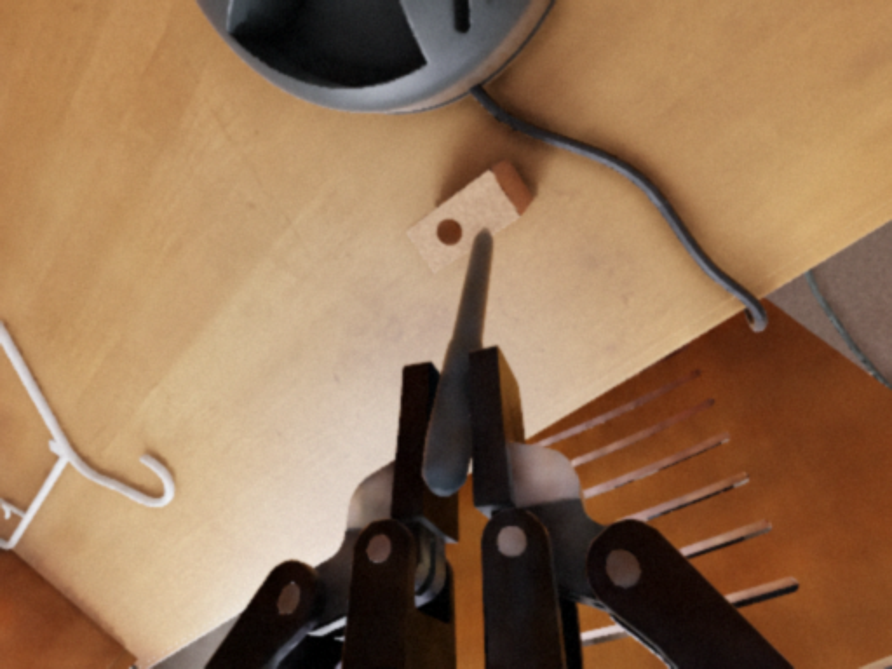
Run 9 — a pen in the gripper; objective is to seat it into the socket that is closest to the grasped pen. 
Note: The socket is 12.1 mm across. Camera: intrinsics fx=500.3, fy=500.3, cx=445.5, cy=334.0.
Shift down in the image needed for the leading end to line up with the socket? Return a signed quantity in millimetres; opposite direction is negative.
4.4

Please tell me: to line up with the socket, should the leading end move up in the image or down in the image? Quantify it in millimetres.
4.4 mm down

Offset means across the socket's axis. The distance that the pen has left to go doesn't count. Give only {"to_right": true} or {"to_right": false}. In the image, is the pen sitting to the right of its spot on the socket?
{"to_right": true}

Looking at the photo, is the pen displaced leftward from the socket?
No

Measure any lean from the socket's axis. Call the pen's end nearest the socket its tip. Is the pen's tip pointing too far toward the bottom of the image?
No

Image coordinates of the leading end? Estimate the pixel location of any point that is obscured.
(485, 229)

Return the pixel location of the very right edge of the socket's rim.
(462, 233)

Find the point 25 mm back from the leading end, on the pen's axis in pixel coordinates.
(481, 252)

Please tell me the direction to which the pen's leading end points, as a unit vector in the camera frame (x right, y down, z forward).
[0.13, -0.53, 0.84]

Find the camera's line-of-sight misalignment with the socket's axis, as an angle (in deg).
21

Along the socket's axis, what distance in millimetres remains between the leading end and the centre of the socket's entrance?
8.9 mm

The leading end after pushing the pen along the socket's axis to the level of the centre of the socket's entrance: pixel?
(489, 224)

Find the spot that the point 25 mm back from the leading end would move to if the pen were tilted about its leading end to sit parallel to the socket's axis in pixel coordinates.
(471, 243)
